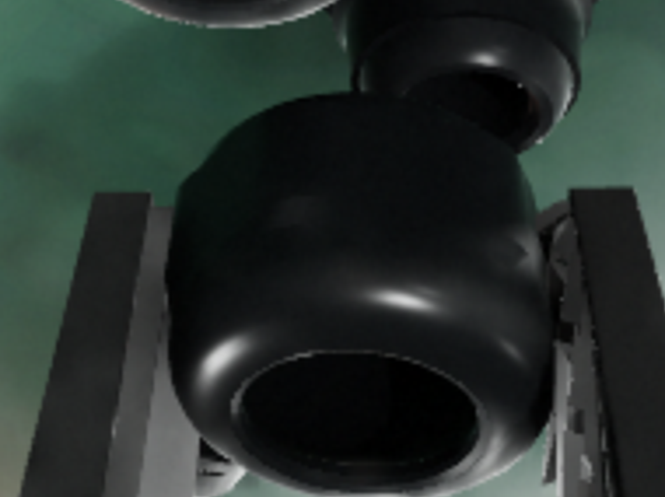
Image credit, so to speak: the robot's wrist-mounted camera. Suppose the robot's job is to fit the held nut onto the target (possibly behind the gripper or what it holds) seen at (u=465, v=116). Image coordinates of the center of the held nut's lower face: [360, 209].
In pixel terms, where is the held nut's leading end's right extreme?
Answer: [535, 211]
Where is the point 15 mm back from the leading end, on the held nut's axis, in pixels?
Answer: [359, 323]
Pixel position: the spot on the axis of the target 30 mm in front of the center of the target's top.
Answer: [480, 356]
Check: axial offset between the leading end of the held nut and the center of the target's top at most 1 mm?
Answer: No
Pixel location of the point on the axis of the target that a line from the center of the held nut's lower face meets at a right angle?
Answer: [471, 212]
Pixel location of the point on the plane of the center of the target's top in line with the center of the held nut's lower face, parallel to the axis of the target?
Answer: [361, 114]
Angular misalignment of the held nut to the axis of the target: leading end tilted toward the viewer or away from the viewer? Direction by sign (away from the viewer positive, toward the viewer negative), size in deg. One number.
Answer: 7
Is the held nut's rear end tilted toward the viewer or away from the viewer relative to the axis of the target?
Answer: Toward
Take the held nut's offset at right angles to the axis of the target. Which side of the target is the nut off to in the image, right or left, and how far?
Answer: Left, 12.2 mm
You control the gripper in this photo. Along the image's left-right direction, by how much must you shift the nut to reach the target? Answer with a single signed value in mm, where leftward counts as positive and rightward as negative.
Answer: -12.2 mm
